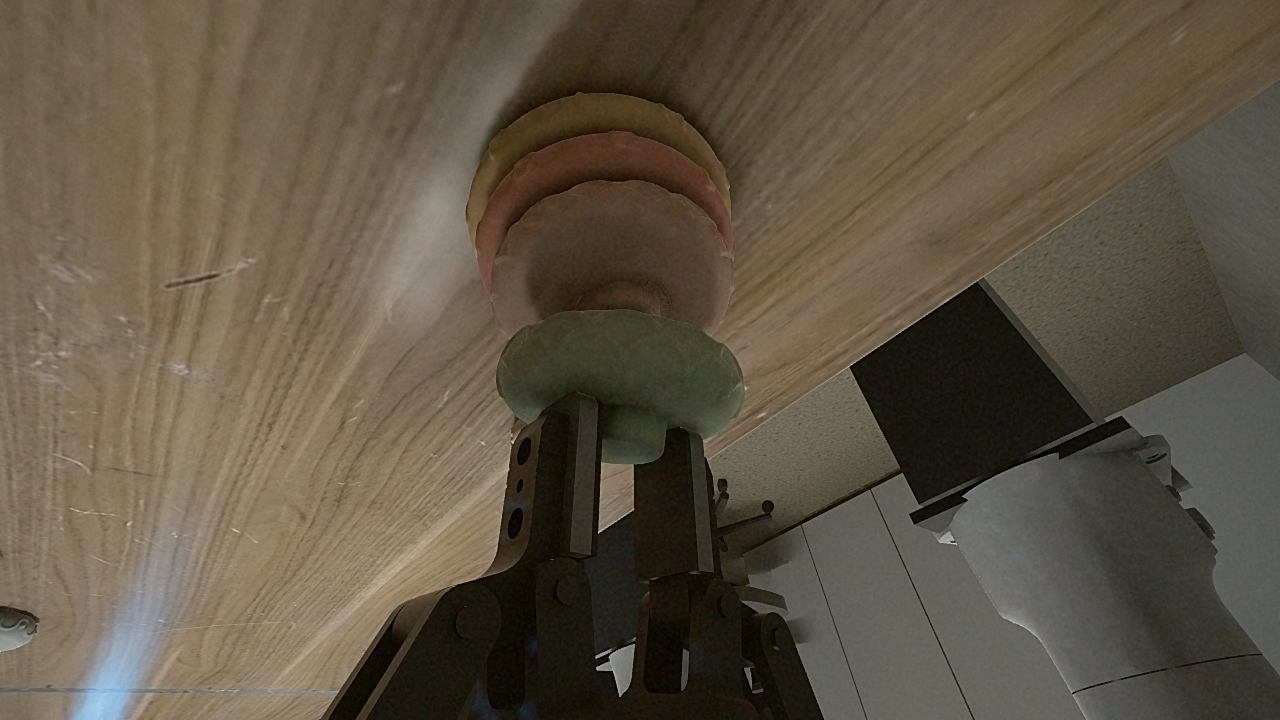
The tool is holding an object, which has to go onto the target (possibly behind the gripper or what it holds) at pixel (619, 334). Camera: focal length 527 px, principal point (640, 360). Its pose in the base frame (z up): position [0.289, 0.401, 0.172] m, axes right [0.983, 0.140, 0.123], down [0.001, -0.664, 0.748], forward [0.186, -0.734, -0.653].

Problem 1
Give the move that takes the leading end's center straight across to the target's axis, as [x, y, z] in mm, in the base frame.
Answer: [0.1, -0.1, 0.0]

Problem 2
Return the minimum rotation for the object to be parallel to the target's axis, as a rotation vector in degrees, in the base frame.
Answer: [-17, 9, 0]

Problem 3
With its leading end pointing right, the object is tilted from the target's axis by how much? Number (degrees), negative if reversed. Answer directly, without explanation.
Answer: 12

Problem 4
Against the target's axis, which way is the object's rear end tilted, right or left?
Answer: left

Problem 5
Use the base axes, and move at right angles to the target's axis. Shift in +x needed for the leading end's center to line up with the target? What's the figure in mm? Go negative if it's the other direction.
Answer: 0.1

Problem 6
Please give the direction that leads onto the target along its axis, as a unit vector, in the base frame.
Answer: [0.00, 0.00, -1.00]

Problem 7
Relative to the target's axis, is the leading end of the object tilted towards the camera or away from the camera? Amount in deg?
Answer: 15° towards
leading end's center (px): (623, 362)
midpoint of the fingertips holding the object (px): (619, 447)
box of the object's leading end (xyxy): [511, 304, 734, 402]
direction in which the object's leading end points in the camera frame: [0.07, -0.90, 0.44]
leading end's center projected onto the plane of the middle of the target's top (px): (619, 334)
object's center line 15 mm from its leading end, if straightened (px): (629, 404)
